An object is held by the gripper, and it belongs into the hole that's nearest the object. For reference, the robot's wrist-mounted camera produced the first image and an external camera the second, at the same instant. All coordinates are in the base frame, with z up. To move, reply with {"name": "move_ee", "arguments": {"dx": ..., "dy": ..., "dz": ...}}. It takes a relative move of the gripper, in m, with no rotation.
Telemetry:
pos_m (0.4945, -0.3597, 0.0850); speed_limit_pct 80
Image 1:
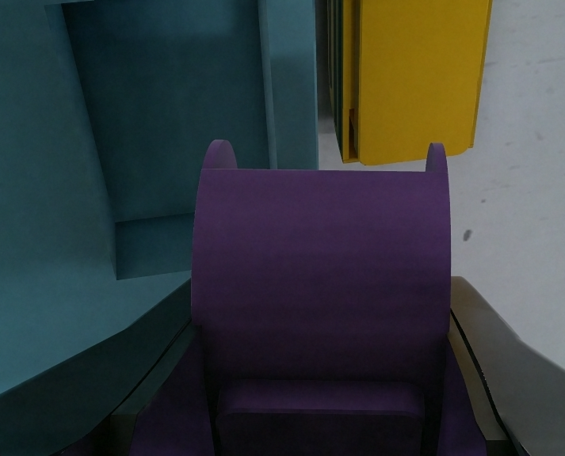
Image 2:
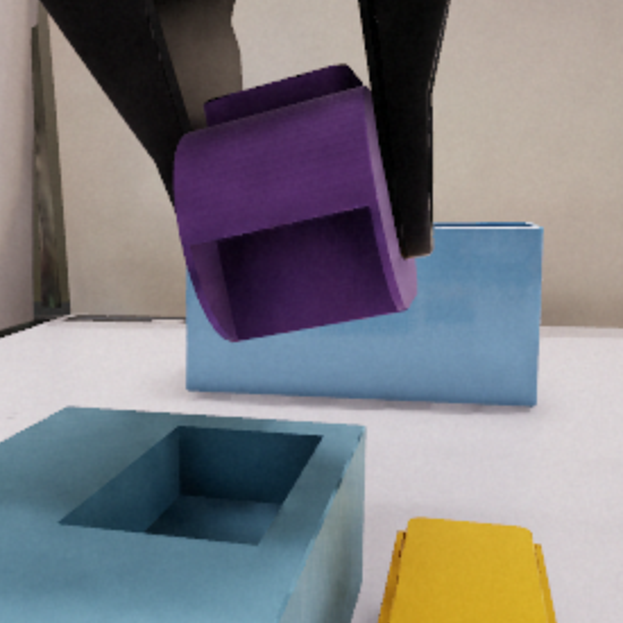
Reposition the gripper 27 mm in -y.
{"name": "move_ee", "arguments": {"dx": 0.0000, "dy": -0.0270, "dz": 0.0000}}
